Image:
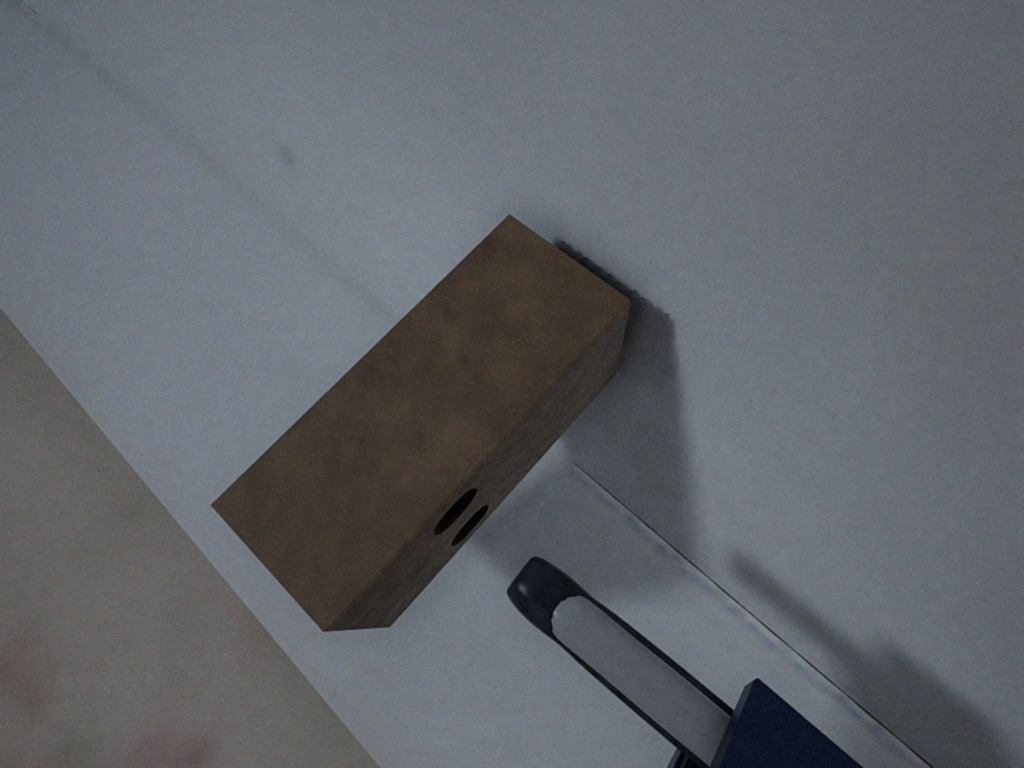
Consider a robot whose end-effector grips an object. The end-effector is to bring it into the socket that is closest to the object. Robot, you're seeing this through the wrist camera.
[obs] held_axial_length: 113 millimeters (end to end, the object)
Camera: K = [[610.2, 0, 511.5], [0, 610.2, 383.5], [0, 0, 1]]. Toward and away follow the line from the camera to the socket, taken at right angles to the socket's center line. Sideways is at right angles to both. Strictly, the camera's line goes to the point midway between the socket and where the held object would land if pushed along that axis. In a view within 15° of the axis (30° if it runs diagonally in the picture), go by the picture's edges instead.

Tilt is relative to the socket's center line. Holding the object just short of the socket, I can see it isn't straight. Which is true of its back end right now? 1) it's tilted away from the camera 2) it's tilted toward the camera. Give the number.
1
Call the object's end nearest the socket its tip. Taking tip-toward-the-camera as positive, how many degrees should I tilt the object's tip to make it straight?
-2 degrees
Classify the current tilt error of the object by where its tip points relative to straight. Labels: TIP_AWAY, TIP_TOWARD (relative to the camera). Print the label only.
TIP_TOWARD
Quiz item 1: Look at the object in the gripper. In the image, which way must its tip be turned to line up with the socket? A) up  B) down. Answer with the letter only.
A
